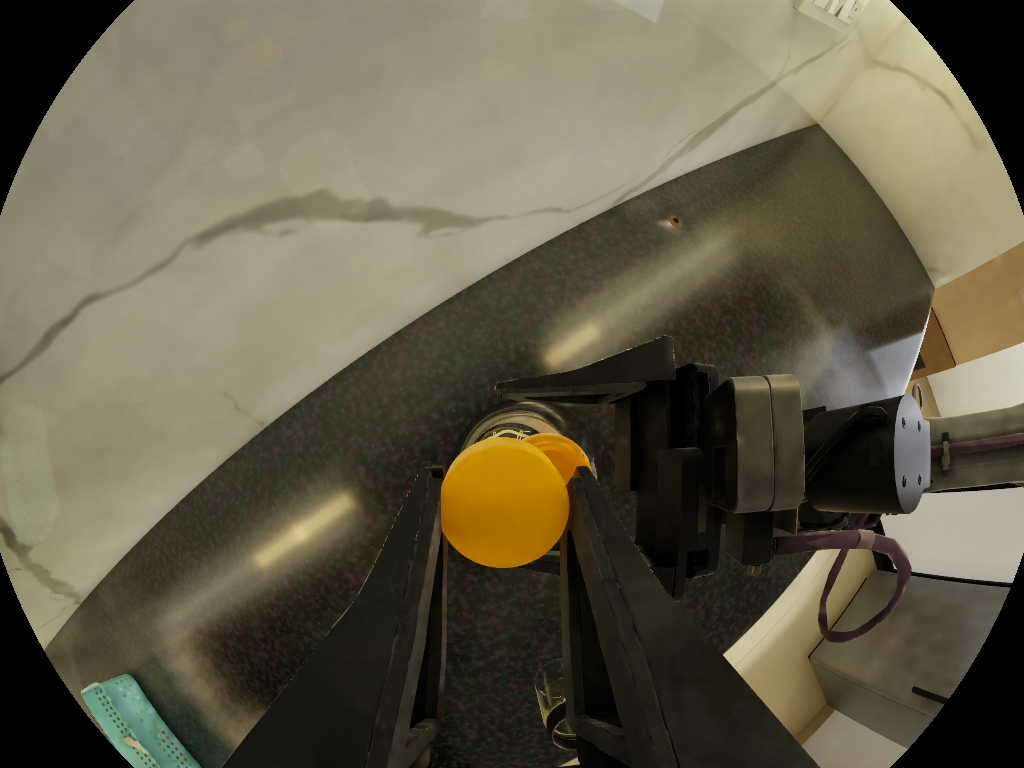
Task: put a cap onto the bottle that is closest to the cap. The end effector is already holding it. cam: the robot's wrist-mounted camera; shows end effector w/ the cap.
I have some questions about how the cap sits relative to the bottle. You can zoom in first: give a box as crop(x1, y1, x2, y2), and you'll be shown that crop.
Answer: crop(390, 400, 660, 670)
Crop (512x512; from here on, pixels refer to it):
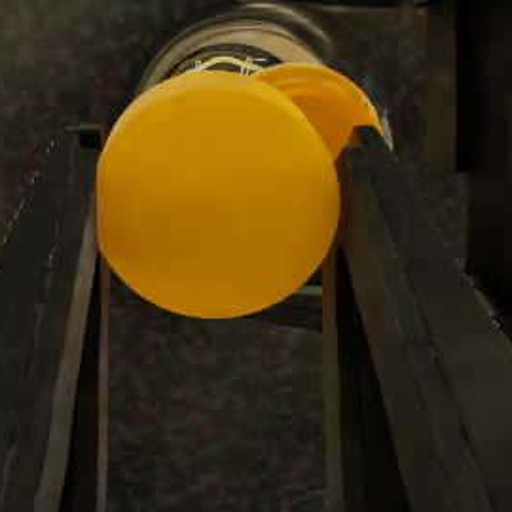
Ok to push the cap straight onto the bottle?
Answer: No. Tilt the cap's back end 11° toward the top of the picture, pivoting on its leading end. Move the cap 0.0158 m right and 0.0020 m toward the top of the picture. Then slide it straight on.
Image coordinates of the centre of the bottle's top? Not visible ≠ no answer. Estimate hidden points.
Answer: [308, 155]
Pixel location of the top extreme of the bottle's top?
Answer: [307, 77]
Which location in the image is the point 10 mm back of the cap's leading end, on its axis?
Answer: [215, 204]
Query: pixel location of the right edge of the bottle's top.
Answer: [384, 152]
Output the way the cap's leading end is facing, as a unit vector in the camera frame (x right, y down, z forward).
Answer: [-0.06, 0.02, 1.00]
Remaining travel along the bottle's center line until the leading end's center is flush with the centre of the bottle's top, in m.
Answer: Hard to tell from nearly end-on: roughly 0.0150 to 0.0280 m. A look from the side would settle it.
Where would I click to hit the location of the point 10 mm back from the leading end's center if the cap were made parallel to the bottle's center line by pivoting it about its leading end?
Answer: [215, 188]
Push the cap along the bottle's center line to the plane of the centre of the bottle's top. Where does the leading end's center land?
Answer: [208, 168]
